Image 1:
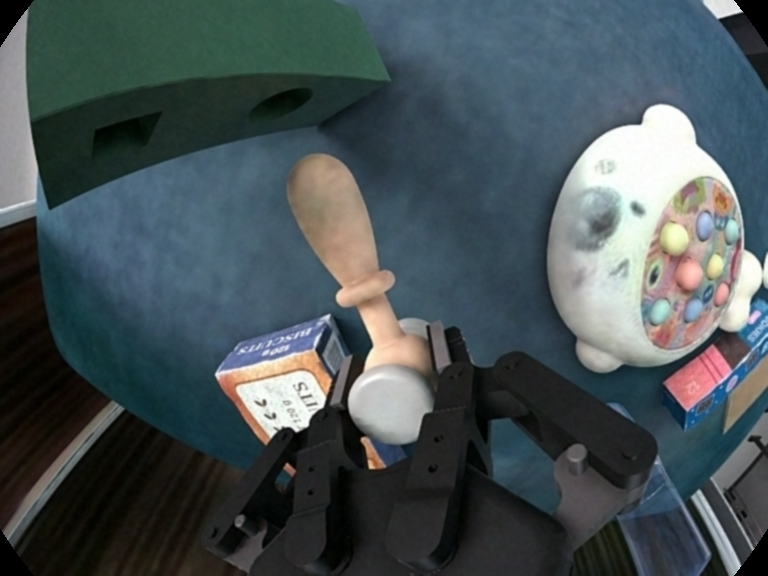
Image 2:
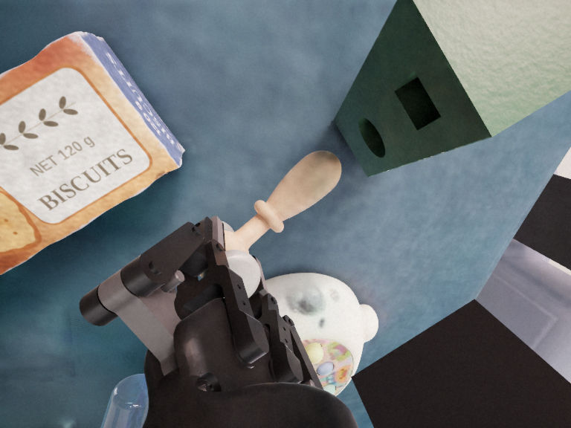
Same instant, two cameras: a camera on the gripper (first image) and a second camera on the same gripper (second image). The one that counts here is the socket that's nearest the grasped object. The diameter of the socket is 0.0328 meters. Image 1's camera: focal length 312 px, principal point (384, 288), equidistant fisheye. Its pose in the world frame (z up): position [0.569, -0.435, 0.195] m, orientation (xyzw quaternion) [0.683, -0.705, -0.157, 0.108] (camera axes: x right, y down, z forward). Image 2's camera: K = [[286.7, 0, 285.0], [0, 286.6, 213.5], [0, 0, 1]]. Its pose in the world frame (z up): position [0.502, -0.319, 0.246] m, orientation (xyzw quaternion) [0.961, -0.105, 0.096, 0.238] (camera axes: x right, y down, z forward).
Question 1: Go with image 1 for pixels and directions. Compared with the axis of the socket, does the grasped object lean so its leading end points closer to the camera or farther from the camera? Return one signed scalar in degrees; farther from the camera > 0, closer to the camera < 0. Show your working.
If it were straight, the grasped object would be seen about 81° from end-on
It's seen about 68° from end-on
Its back end leans 81 - 68 = 13° closer to the camera, so its leading end points farther from the camera
Answer: +13

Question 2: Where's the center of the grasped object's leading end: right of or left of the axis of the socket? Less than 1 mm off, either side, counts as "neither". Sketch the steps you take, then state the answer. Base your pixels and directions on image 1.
Leading end at (307, 158), socket at (279, 106)
Gap along the axis ≈ 28.1 mm
Pushed straight in, it lands at (285, 106)
Its miss has a component of 5.0 px right
Scale that way ≈ 2.17 px/mm
Offset = 5.0 / 2.17 = 2.3 mm
Answer: right

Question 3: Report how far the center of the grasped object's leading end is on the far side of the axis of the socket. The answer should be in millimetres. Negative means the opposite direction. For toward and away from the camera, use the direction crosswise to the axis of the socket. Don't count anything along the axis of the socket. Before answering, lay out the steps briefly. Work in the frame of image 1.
Image 1: leading end at (307, 158), socket at (279, 106)
Image 2: leading end at (336, 157), socket at (371, 138)
Let g be the gap along the axis, d the offset away from image 1's camera, and s the offset to the right in image 1
s ≈ 2.3 mm
In image 1 it looks 27.9 mm out along the axis: 0.94 g + 0.33 d = 27.9
In image 2 it looks -1.0 mm across the axis (down is positive): -0.66 d + 0.75 s = -1.0
Solving: g = 28.2 mm, d = 4.1 mm
Answer: +4.1
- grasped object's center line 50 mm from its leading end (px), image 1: (350, 255)
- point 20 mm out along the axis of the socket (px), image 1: (295, 143)
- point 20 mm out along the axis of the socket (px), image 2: (347, 152)
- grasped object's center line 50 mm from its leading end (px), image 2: (285, 201)
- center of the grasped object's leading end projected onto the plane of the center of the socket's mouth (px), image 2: (368, 138)

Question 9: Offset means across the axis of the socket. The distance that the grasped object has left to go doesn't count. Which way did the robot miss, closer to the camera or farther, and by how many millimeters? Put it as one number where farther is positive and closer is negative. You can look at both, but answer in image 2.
+4.6 mm

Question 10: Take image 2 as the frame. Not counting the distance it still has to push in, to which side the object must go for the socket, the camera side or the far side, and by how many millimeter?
To the camera side, 4.6 mm.
